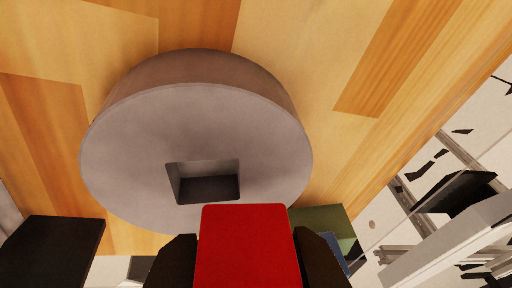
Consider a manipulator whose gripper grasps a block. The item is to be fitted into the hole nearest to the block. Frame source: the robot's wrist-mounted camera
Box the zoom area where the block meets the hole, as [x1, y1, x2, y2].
[120, 58, 350, 288]
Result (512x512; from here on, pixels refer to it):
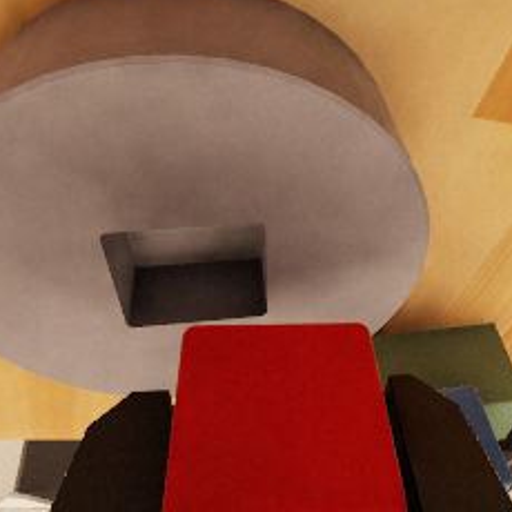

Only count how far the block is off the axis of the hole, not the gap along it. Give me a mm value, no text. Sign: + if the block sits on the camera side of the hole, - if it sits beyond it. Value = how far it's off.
1.4

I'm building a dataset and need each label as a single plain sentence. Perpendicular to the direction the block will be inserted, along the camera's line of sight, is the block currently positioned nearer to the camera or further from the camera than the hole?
It is positioned nearer to the camera.

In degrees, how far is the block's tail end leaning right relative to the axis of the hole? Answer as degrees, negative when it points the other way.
-4

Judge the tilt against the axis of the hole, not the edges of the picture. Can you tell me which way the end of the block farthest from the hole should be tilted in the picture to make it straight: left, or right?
Right
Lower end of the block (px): [274, 370]
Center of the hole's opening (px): [191, 279]
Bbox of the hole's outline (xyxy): [97, 222, 267, 328]
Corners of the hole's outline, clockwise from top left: [97, 233], [265, 222], [267, 315], [127, 328]
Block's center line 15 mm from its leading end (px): [277, 457]
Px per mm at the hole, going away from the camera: 3.1
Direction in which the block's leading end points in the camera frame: [-0.07, -0.65, 0.76]
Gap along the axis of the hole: 22.9 mm
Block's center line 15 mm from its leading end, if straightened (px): [283, 458]
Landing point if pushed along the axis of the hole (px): [264, 270]
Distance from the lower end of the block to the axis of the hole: 15.1 mm
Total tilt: 4 degrees
